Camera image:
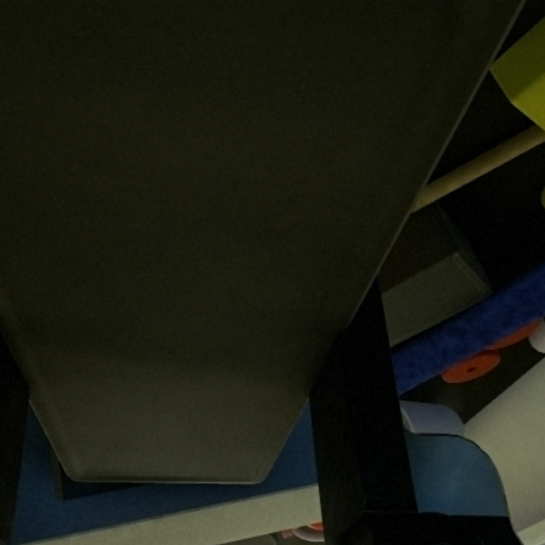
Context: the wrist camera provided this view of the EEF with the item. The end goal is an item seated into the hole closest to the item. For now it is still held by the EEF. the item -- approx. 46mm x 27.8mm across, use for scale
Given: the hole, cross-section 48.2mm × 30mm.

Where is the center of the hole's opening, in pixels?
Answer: (148, 424)
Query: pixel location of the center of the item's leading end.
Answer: (169, 427)
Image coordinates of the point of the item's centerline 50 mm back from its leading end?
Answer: (171, 332)
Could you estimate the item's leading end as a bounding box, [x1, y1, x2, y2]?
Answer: [68, 372, 264, 485]
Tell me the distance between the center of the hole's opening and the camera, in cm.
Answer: 16.1 cm
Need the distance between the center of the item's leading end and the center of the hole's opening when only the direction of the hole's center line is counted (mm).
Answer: 3 mm
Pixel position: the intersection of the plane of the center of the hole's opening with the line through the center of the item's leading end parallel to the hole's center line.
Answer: (169, 432)
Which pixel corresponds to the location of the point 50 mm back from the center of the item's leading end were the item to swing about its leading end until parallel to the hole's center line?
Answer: (172, 315)
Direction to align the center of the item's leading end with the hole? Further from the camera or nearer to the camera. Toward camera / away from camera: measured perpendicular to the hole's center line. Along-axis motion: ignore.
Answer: further
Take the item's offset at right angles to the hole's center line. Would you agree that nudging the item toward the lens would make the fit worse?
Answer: Yes
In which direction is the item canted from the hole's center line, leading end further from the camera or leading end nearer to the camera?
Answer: further
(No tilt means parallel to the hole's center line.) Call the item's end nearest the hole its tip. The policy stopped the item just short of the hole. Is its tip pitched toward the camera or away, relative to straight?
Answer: Its tip is pitched away from the camera.
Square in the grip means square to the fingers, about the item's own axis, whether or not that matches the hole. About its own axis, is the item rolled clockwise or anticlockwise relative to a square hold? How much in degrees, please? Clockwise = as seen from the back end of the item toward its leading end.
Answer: clockwise, 1.1°
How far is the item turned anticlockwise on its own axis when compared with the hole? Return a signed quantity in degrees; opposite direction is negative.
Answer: -12.3
